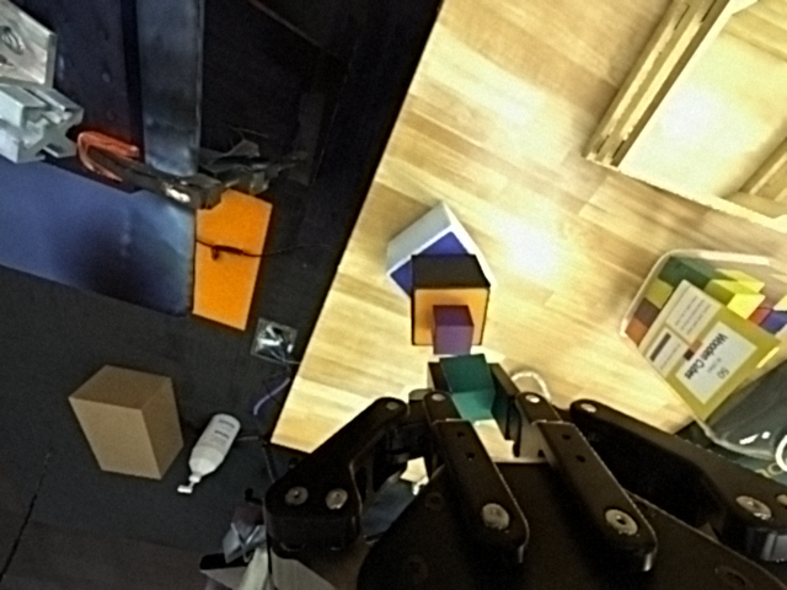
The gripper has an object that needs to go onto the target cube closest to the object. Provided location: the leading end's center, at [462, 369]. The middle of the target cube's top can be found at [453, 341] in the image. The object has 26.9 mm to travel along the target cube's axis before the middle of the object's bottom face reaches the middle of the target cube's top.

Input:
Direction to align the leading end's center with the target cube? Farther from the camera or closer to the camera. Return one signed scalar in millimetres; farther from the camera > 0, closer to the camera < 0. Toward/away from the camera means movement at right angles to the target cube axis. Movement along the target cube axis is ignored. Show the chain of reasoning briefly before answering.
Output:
Leading end at [462, 369], target cube at [453, 341]
Gap along the axis ≈ 26.9 mm
Pushed straight on, it lands at [456, 338]
Its miss has a component of 2.2 px closer to the camera
Scale that way ≈ 1.18 px/mm
Offset = 2.2 / 1.18 = 1.9 mm
Answer: 1.9

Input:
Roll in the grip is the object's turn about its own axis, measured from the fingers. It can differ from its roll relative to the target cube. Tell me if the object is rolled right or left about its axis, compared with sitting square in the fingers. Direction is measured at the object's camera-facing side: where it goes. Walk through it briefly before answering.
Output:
Across its leading end, its midline runs from [440, 371] to [485, 367]
Square in the fingers, that would run from [440, 369] to [484, 369]
So it's rolled about 10° left
Answer: Left

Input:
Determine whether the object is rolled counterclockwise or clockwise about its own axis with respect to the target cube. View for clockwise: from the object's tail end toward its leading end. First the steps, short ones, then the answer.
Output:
Across its leading end, its midline runs from [440, 371] to [485, 367]
Matched to the target cube, that would run from [440, 369] to [484, 369]
So it's rolled about 10° counterclockwise
Answer: Counterclockwise
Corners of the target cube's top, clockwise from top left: [435, 325], [475, 326], [470, 356], [432, 355]
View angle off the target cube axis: 41°
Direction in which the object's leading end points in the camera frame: [0.03, -0.57, 0.82]
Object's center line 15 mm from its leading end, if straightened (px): [467, 390]
